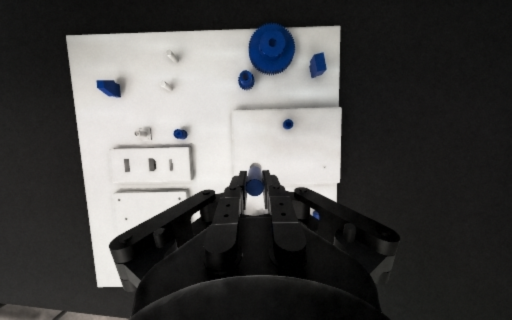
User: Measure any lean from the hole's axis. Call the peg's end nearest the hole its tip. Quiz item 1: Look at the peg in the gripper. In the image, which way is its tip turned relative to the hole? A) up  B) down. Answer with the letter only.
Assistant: A
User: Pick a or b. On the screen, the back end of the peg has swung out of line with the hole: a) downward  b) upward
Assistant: a
